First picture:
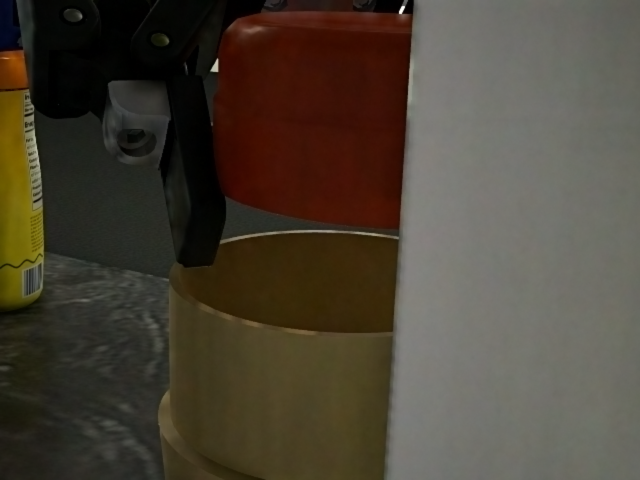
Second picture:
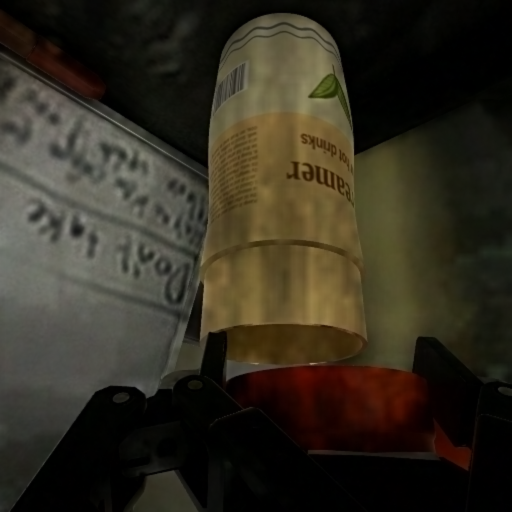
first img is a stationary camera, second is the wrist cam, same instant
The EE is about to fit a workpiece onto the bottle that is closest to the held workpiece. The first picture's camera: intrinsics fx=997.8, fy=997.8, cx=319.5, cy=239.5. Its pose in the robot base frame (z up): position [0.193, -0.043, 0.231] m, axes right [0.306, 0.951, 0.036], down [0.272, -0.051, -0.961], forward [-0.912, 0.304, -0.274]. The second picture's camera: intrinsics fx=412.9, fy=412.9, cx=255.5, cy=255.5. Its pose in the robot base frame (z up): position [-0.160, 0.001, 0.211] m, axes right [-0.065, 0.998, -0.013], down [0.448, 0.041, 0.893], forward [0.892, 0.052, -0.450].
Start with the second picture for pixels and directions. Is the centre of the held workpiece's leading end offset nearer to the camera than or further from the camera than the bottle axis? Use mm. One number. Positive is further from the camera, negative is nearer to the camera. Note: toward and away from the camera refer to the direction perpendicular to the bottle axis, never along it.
-6.4
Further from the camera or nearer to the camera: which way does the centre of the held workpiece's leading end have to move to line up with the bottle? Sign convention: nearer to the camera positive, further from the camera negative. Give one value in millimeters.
-6.4
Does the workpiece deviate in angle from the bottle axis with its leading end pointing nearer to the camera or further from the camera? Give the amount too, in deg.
further, 0.1°
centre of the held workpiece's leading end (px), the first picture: (387, 185)
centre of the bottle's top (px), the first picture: (334, 274)
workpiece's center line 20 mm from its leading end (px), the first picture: (392, 91)
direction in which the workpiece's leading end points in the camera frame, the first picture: [-0.04, 0.96, 0.27]
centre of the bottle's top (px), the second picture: (281, 348)
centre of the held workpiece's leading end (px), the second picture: (322, 386)
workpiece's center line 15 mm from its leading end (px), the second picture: (324, 429)
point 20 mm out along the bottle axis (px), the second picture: (282, 398)
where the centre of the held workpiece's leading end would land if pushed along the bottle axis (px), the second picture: (319, 343)
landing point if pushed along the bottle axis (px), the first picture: (383, 258)
